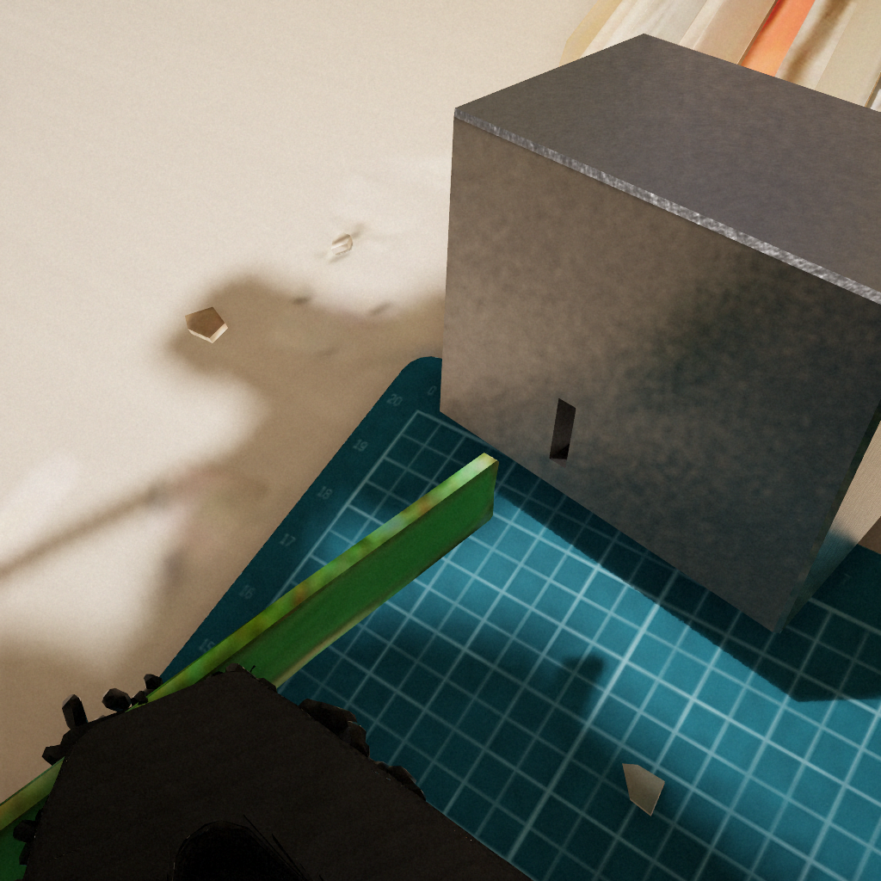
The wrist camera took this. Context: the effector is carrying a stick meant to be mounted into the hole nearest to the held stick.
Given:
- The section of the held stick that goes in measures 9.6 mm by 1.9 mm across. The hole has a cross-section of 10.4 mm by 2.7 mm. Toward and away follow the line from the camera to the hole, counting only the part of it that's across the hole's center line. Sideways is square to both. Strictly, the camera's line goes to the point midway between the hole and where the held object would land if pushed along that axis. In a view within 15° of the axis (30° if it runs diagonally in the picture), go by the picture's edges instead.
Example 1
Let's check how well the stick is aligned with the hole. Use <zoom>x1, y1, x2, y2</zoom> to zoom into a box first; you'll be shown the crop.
<zoom>260, 210, 720, 670</zoom>
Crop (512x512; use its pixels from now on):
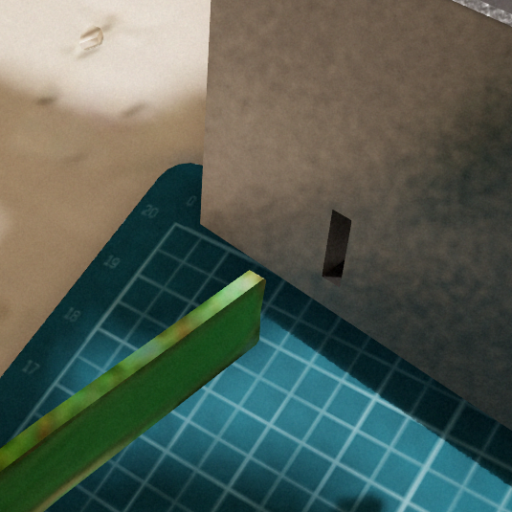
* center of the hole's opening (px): (336, 249)
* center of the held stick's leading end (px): (257, 305)
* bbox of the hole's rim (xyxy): [321, 208, 351, 287]
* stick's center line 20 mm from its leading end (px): (119, 409)
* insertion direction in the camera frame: [0.70, -0.47, 0.55]
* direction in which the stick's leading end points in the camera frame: [0.65, -0.44, 0.61]
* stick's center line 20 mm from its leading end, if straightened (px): (111, 412)
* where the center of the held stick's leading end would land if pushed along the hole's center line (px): (356, 231)
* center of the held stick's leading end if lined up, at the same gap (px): (238, 321)

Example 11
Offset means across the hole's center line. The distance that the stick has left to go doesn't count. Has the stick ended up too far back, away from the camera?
No

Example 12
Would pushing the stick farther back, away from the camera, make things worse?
No

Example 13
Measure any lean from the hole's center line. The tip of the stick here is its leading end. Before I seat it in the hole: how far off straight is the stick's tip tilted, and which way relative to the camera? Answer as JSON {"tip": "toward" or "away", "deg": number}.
{"tip": "away", "deg": 4.7}

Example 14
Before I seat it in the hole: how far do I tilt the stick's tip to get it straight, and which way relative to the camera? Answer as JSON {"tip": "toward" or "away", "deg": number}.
{"tip": "toward", "deg": 4.7}
